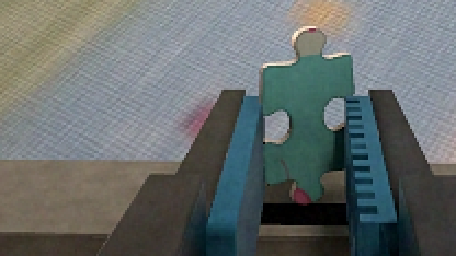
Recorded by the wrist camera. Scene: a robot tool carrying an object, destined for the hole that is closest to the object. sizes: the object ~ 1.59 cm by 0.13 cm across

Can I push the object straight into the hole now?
Not yet. Turn the object 24.7° clockwise, as seen from its back end. Then guide it straight in.
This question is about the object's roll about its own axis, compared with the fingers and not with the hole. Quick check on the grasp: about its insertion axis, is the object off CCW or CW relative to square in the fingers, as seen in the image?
CCW
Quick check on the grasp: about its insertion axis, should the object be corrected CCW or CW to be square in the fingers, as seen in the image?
CW
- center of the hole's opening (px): [304, 214]
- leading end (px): [307, 202]
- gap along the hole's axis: 2.1 mm
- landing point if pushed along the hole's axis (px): [307, 214]
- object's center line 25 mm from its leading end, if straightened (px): [306, 55]
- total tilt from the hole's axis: 0.5°
